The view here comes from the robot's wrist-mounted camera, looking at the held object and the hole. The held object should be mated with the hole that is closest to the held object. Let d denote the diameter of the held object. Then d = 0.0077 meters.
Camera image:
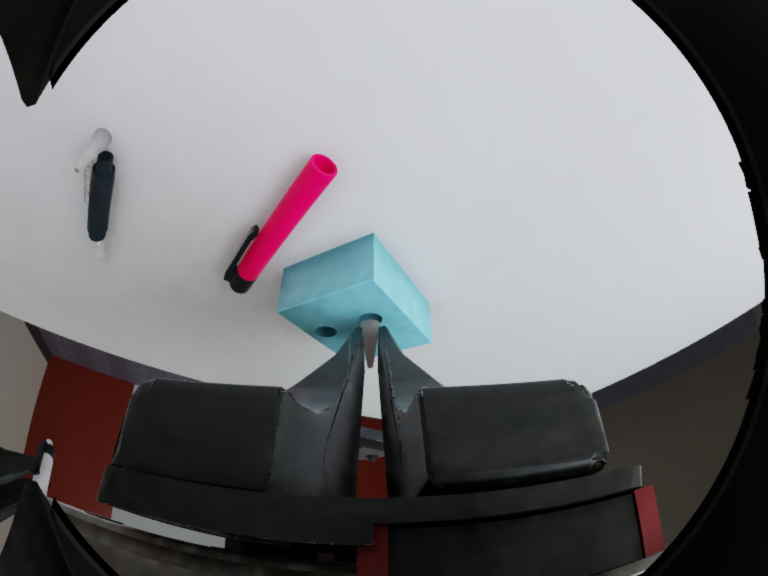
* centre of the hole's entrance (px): (370, 319)
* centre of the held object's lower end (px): (370, 323)
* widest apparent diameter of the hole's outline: 24 px
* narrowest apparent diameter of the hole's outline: 12 px
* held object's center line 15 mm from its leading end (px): (370, 357)
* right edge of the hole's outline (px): (382, 319)
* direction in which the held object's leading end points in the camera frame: [-0.02, -0.87, 0.49]
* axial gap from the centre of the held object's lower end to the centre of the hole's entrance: 1.9 mm
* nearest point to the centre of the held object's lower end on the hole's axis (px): (370, 323)
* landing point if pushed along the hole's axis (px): (370, 319)
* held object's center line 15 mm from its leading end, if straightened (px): (370, 356)
